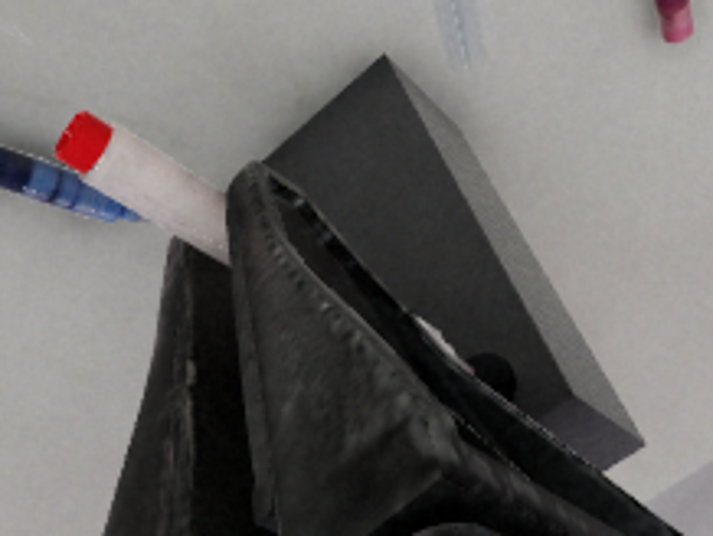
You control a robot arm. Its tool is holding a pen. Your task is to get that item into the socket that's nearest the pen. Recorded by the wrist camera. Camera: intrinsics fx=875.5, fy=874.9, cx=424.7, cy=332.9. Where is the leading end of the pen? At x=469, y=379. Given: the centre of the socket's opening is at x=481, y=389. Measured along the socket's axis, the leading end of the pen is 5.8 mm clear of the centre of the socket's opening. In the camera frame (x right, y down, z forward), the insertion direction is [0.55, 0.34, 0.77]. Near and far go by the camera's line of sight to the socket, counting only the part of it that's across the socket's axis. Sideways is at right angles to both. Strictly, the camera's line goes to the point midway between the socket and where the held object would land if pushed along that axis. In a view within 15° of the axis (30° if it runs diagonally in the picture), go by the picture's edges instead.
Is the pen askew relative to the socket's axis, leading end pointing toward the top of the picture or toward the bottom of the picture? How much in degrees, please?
down, 1°
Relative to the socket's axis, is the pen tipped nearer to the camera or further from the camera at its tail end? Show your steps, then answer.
Leading end at x=469, y=379
50 mm back along its center line: x=262, y=252
If it were straight, that would be at x=299, y=279
The difference has a component of 54.5 px further from the camera
At about 4.18 px/mm, that's 54.5 / 4.18 = 13.0 mm
Its tail end leans asin(13.0 / 50) = 15° that way, so its leading end points nearer to the camera
=> further
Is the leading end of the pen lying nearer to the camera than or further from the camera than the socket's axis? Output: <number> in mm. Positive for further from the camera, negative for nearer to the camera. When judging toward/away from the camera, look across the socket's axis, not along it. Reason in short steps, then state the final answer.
Leading end at x=469, y=379, socket at x=481, y=389
Gap along the axis ≈ 5.8 mm
Pushed straight in, it lands at x=484, y=388
Its miss has a component of 1.5 px nearer to the camera
Scale that way ≈ 4.14 px/mm
Offset = 1.5 / 4.14 = 0.4 mm
=> -0.4
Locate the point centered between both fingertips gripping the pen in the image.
x=279, y=247
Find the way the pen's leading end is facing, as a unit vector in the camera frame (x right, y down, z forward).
[0.69, 0.44, 0.57]
